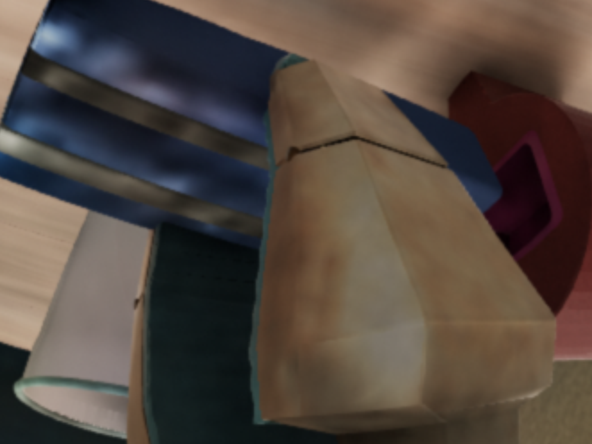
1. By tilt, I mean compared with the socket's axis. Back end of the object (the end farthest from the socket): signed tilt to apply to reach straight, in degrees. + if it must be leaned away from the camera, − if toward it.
13°
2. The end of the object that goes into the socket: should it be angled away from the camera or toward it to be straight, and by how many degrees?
Toward the camera, 13°
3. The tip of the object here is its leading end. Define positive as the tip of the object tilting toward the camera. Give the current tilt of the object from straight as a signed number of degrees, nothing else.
-13
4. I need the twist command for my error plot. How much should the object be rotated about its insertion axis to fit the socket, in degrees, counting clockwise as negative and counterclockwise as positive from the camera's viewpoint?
-9°
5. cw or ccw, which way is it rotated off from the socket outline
ccw
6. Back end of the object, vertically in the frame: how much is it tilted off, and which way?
4°, up
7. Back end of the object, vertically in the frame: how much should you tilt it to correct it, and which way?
4°, down
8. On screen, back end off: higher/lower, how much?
Higher, 4°
